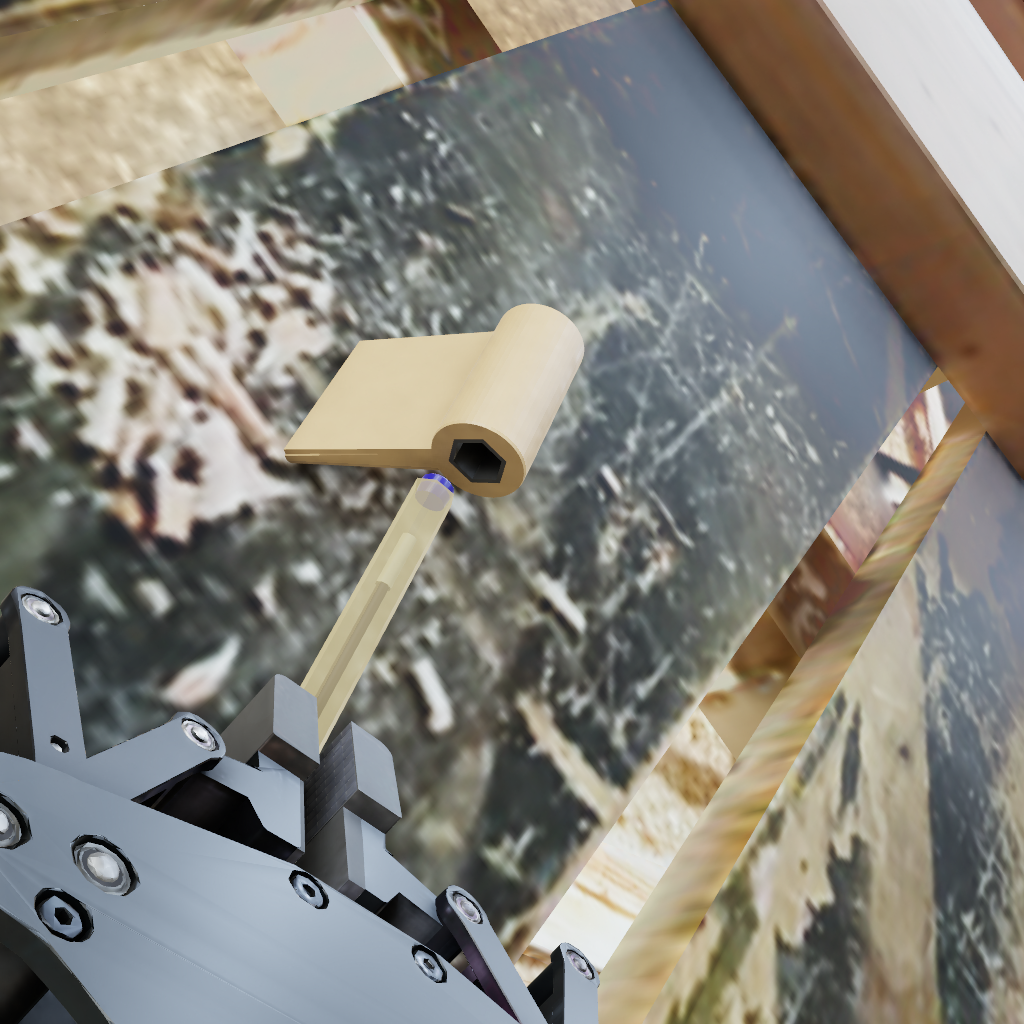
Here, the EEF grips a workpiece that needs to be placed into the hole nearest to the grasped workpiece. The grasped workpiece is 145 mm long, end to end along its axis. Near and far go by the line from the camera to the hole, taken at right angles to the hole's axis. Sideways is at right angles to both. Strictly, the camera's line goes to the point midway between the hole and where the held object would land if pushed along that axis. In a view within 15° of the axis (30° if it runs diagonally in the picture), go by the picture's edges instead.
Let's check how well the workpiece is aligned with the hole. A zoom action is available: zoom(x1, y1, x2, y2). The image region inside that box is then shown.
zoom(300, 390, 550, 640)
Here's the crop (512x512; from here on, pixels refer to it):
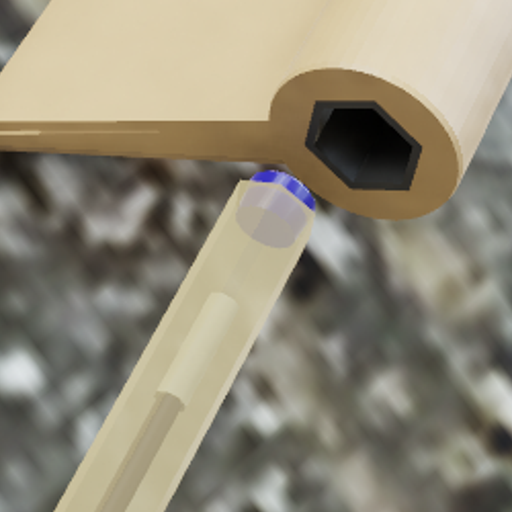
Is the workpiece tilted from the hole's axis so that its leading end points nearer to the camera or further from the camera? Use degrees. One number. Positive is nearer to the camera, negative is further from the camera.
8
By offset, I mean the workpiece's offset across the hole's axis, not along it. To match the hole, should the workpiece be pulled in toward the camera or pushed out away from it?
Pulled in
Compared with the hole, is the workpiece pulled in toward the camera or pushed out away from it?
Pushed out
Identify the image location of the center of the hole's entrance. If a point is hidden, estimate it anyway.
x=362, y=146
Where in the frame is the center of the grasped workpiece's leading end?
x=285, y=190
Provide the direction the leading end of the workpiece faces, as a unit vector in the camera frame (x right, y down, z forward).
[0.37, -0.76, 0.53]
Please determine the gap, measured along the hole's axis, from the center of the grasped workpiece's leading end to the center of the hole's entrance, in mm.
6.8 mm
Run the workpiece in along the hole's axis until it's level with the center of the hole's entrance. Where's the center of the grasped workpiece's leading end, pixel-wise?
x=315, y=136
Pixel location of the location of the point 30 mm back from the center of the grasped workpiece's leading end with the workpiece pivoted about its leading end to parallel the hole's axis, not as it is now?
x=135, y=460
